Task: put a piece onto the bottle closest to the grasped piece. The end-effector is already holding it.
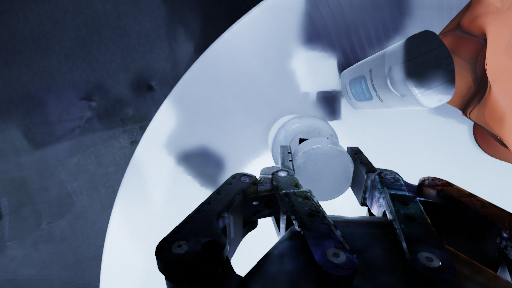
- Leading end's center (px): (317, 162)
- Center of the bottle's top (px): (311, 153)
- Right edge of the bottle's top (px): (334, 153)
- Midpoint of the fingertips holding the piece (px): (316, 159)
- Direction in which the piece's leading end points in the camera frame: [0.06, -0.37, 0.93]
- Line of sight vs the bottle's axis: 15 degrees
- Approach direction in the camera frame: [0.01, -0.12, 0.99]

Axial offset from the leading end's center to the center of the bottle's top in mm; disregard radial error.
Can't tell exactly at this size: probably 3 to 23 mm. A closer look would help.
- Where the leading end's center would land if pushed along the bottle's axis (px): (312, 159)

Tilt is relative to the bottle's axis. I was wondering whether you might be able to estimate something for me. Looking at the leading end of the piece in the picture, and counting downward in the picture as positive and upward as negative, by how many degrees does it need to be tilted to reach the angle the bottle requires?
+15°

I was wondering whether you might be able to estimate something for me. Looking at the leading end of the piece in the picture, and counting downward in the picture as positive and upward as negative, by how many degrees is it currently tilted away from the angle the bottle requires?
-15°

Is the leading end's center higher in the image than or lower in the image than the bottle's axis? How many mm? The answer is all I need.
4.0 mm lower

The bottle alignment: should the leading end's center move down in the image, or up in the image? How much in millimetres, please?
4.0 mm up
